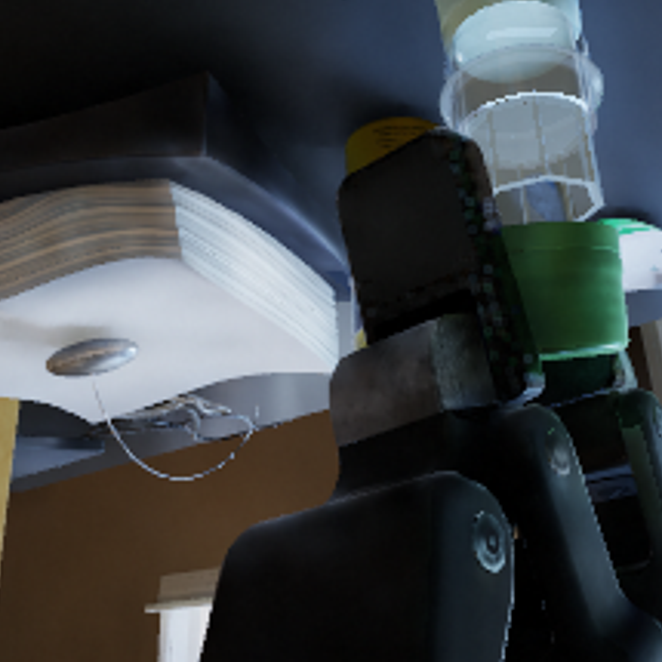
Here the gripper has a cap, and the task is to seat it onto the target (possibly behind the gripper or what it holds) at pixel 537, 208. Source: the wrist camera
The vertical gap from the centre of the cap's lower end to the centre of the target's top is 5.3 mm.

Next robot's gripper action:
Tilt the cap's back end 2° right and 12° towards the camera, pivoting on its leading end. Move the cap 1.7 mm right. Then slide it straight on.
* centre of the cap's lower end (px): (530, 241)
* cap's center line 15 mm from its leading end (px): (540, 342)
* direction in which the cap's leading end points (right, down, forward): [-0.09, -0.98, 0.15]
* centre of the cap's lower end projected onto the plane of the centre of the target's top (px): (526, 209)
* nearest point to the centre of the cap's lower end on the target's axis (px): (542, 240)
